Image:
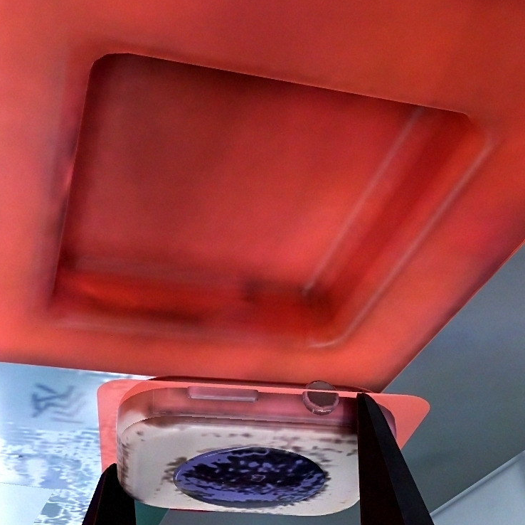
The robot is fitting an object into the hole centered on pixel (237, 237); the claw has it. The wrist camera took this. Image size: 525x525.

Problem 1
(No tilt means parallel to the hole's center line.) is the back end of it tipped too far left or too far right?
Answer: left

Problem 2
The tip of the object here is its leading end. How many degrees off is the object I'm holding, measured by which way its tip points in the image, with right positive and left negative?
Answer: 4°

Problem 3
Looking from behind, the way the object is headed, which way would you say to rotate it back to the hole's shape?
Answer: Clockwise.

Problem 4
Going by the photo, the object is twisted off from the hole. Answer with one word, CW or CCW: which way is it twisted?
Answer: CCW

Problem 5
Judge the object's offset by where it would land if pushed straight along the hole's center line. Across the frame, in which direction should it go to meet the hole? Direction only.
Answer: right

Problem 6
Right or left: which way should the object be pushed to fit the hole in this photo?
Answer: It should be pushed to the right.

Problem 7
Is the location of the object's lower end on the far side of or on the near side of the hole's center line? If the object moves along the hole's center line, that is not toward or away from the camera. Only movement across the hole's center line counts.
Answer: far side

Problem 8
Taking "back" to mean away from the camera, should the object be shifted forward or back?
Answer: forward

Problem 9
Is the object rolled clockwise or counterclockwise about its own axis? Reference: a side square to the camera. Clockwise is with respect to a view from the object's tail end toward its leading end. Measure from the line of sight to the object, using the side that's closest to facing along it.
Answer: clockwise
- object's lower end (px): [246, 428]
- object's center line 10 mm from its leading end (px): [248, 480]
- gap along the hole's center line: 20 mm
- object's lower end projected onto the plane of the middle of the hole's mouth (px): [237, 334]
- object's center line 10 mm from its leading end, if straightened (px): [252, 480]
